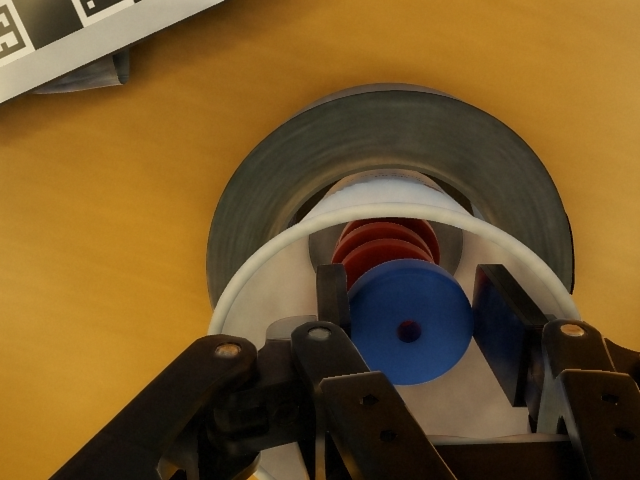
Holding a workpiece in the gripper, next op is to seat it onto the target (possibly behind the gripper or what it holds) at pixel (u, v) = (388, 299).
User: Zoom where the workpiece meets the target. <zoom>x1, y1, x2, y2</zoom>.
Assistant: <zoom>290, 160, 560, 430</zoom>
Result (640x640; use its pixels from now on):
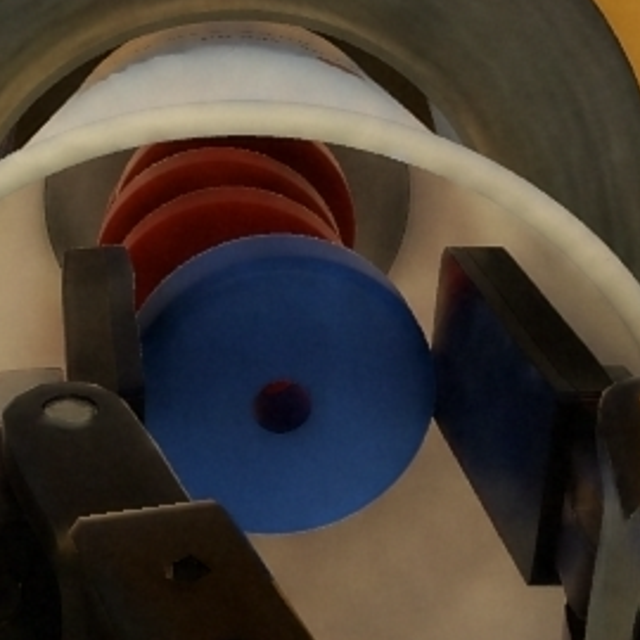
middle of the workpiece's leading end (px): [268, 367]
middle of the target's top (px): [232, 331]
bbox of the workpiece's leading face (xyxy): [119, 229, 416, 496]
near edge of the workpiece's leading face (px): [258, 230]
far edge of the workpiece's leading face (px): [278, 494]
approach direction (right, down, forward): [0.08, -0.32, 0.94]
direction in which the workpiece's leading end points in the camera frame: [-0.03, -0.35, 0.94]

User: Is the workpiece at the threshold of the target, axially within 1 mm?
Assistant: no
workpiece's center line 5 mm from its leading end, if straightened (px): [270, 386]
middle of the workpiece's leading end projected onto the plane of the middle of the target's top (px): [260, 297]

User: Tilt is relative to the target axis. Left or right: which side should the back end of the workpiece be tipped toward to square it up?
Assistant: Left

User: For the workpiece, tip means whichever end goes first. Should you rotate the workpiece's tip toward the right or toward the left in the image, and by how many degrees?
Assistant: Toward the right, 6°

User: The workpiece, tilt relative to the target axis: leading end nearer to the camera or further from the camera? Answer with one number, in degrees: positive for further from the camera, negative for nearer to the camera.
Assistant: -2

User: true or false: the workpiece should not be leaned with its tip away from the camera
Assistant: false

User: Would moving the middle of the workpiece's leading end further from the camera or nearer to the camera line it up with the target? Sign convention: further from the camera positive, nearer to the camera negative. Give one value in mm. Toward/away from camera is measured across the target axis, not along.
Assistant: 5

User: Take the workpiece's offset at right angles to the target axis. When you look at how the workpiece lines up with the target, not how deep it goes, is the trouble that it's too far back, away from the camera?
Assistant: No
